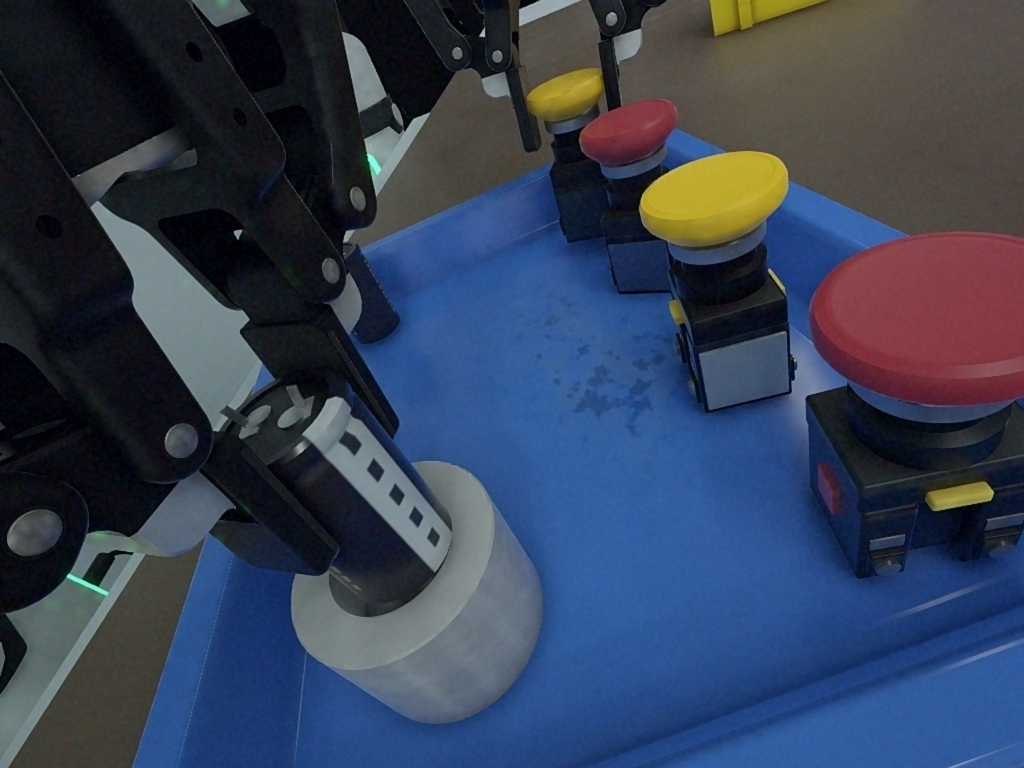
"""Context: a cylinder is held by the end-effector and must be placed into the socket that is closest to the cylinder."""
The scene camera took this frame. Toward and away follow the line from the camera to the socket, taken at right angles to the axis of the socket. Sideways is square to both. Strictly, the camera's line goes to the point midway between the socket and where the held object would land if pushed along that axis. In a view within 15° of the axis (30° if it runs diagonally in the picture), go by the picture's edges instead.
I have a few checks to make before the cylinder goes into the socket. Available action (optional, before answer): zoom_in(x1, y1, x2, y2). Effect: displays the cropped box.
zoom_in(140, 280, 530, 670)
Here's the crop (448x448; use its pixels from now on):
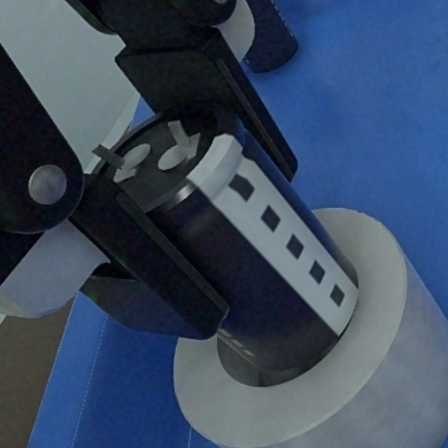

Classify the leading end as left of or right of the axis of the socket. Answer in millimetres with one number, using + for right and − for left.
2.2

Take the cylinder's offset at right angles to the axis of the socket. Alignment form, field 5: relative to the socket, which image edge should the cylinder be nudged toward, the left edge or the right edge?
Left edge

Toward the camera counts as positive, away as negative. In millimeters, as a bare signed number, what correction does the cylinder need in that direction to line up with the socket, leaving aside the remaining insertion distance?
-3.1

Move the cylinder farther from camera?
Yes

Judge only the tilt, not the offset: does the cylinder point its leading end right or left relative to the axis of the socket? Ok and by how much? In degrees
Right, 1 deg

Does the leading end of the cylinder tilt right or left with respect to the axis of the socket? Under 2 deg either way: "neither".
neither

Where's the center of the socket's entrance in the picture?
[287, 308]

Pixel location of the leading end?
[299, 306]

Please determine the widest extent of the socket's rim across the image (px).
167 px

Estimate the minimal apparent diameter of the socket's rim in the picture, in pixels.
112 px

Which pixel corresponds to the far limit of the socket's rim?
[252, 271]

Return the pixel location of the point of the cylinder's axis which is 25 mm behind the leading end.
[239, 244]

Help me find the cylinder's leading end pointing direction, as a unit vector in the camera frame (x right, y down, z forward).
[0.35, 0.70, 0.62]

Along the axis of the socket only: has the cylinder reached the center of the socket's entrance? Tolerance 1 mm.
Yes

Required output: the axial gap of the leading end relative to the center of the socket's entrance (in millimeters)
0.6 mm

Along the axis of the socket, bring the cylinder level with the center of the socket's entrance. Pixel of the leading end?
[300, 308]
